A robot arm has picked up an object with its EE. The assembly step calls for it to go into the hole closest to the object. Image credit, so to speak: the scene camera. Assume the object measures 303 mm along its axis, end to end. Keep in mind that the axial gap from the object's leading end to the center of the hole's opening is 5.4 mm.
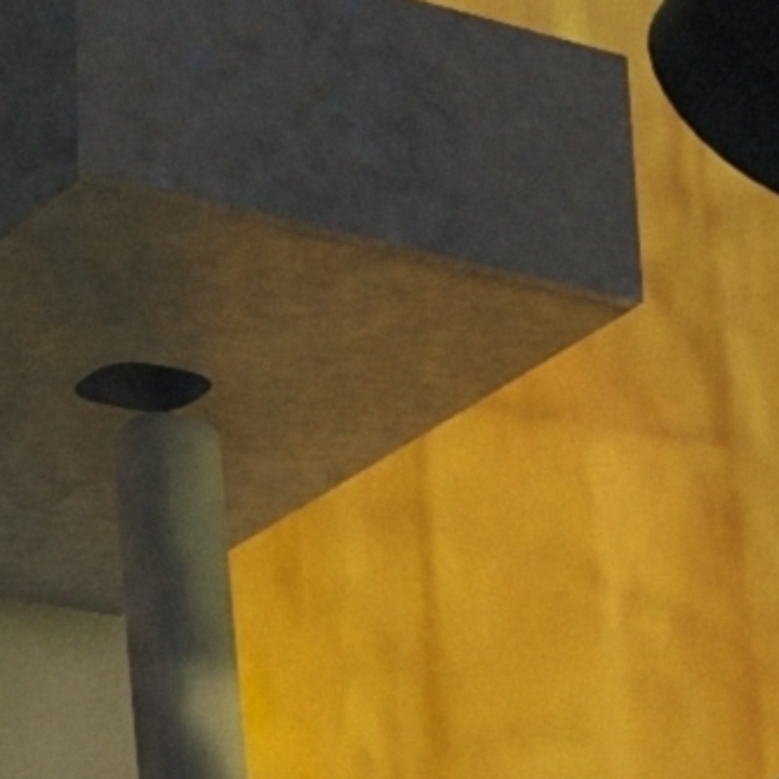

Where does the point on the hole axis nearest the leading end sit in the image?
[143, 434]
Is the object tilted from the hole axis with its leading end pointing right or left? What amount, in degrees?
Left, 3 deg
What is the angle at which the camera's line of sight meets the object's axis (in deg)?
61 deg
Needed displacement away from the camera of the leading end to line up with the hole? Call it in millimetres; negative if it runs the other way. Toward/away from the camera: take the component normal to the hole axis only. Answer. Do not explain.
1.0
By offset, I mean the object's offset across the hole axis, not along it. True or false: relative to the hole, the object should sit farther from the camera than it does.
True
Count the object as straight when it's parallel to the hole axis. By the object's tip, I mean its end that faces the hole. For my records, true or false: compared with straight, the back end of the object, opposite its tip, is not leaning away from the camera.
True
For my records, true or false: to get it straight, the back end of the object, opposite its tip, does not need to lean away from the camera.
False
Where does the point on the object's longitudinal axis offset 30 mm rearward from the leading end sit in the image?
[184, 686]
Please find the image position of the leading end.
[164, 430]
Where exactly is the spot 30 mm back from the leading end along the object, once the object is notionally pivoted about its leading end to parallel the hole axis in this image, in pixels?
[169, 701]
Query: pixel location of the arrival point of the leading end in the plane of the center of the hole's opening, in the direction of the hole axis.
[163, 383]
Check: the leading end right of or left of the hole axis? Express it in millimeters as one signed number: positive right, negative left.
2.1
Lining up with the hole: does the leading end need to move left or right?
Left
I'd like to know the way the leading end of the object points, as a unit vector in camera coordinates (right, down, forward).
[-0.10, -0.87, 0.48]
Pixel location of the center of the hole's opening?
[142, 387]
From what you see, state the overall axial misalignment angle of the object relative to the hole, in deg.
8 deg
